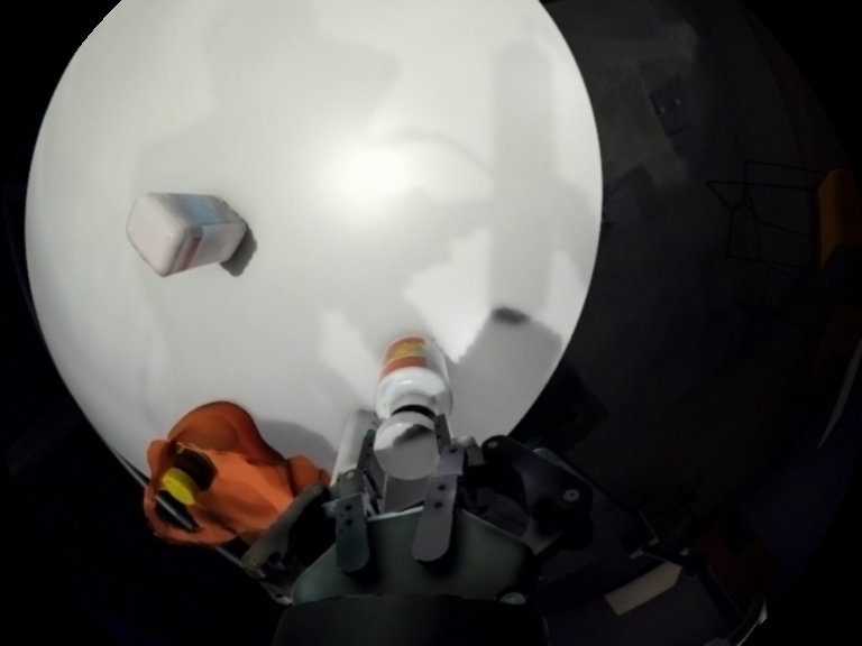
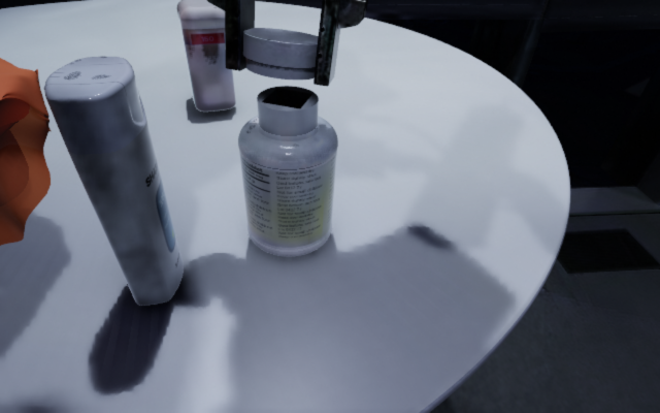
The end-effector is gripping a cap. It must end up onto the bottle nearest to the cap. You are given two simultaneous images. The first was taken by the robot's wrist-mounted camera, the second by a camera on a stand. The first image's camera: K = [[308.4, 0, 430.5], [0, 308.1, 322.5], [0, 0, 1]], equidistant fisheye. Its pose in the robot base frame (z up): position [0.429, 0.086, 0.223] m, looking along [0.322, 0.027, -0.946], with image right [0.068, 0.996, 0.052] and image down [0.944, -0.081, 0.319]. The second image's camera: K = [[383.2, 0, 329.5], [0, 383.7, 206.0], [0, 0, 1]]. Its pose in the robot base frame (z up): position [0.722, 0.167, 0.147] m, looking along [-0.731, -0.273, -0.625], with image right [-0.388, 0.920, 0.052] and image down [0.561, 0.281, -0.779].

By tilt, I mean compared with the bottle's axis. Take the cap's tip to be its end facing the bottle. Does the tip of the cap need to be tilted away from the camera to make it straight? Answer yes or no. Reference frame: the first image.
no

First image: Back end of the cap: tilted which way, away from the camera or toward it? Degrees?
Toward the camera, 9°
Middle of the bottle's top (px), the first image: (413, 424)
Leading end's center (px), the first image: (408, 438)
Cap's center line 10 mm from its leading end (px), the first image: (408, 447)
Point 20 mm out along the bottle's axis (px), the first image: (413, 445)
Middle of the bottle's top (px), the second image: (287, 97)
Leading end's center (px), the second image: (282, 70)
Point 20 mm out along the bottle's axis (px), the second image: (287, 59)
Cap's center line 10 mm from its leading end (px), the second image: (284, 49)
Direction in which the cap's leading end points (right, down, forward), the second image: [-0.13, 0.85, 0.52]
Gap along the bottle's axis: 13.8 mm
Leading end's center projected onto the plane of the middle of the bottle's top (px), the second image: (283, 96)
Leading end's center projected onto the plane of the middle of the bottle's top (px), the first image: (408, 424)

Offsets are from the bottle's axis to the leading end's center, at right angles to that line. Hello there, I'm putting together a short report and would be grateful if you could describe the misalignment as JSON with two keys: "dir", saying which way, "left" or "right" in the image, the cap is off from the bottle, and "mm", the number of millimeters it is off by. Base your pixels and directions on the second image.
{"dir": "left", "mm": 2.3}

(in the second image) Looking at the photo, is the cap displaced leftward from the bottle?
Yes

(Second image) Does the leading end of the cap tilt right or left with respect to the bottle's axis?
Left
